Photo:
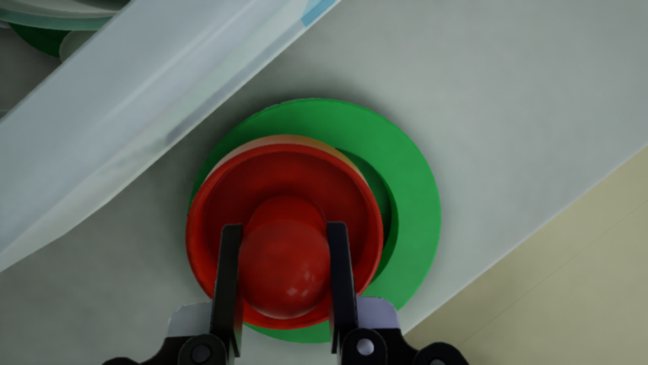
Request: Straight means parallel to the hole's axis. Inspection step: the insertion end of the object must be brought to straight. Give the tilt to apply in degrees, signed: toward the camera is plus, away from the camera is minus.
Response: -2°
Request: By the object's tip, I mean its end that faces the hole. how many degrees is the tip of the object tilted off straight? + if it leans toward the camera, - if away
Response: +2°
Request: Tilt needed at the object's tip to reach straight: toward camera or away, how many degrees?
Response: Away, 2°
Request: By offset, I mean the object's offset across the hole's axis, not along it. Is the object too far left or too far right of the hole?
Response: left
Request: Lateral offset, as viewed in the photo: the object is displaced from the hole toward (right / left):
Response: Left
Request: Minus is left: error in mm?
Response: -13.2 mm
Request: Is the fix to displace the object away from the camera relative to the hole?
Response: Yes
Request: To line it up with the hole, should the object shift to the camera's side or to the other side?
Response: the other side
